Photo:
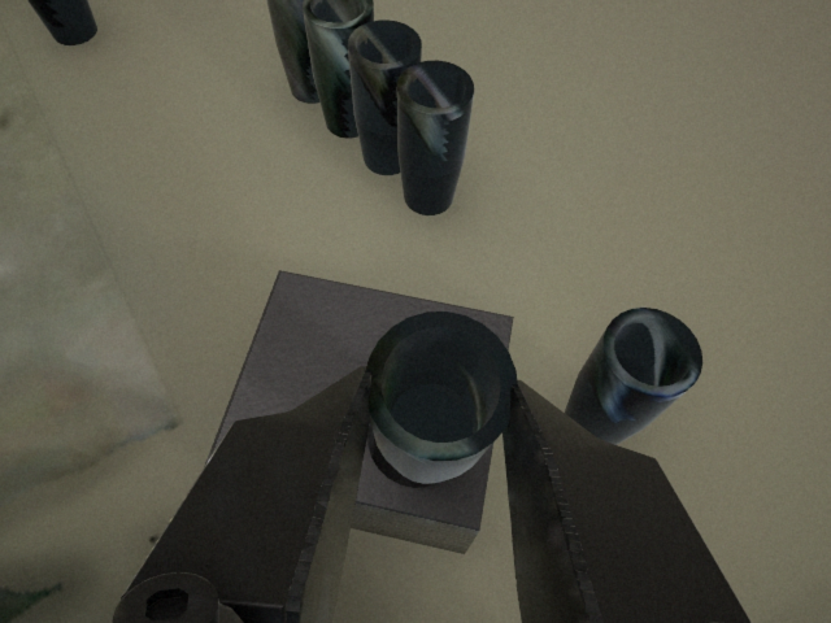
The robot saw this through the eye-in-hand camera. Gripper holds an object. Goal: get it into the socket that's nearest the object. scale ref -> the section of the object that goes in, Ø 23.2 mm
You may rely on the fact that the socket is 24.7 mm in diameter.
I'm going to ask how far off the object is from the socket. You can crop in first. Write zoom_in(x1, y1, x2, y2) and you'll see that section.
zoom_in(250, 233, 640, 623)
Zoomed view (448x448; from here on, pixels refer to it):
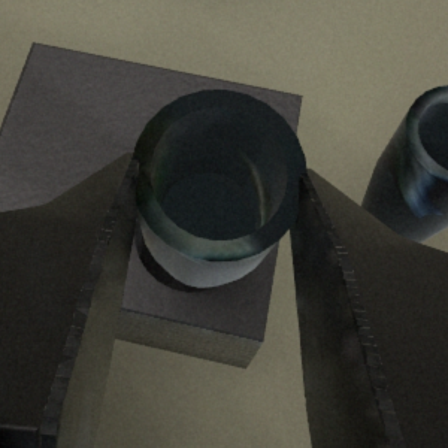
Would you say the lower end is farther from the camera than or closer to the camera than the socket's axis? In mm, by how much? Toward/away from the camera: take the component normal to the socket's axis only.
3.5 mm closer
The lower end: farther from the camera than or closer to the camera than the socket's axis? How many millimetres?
3.5 mm closer
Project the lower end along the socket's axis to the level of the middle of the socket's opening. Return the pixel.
[201, 250]
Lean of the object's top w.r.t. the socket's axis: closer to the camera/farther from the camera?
Closer
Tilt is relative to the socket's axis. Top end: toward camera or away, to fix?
away
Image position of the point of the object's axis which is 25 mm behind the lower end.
[208, 213]
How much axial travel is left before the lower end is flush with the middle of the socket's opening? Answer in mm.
8.0 mm
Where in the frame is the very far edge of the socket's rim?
[199, 179]
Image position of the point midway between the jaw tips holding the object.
[216, 175]
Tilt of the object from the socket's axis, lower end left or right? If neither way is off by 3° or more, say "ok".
ok
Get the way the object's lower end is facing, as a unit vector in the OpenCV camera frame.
[-0.03, 0.37, 0.93]
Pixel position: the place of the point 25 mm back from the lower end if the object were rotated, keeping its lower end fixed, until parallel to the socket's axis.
[208, 195]
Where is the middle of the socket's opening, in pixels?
[192, 233]
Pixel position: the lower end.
[202, 239]
